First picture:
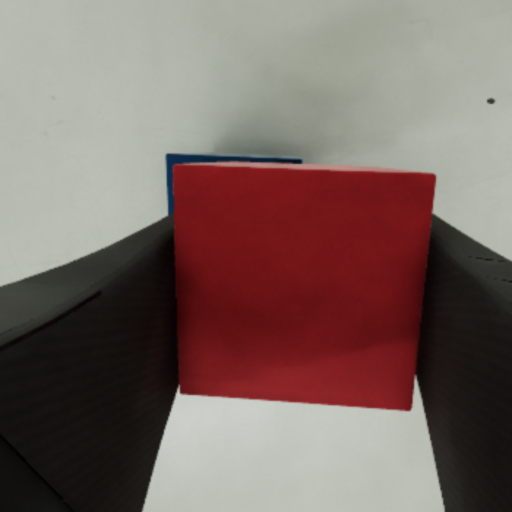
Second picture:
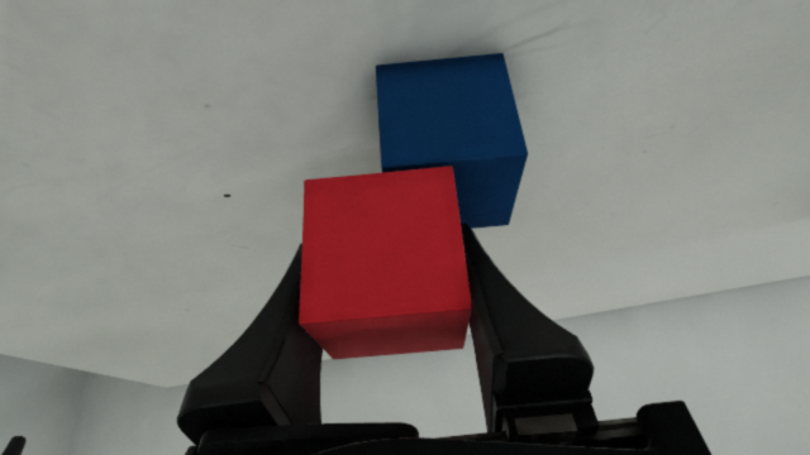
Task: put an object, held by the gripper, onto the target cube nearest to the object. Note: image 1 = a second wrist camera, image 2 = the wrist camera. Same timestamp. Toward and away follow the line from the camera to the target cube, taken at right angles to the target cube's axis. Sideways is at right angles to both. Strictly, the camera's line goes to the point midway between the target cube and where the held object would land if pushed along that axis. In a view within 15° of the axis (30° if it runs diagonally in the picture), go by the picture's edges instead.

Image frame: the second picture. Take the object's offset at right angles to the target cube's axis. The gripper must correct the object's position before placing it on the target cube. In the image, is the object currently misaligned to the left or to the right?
To the left

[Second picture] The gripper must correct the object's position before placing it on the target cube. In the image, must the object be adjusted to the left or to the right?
To the right

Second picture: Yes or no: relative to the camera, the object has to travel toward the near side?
No

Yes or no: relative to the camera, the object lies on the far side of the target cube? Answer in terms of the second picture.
No

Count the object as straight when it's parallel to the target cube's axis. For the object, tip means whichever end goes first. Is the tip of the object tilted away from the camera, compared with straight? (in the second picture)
No
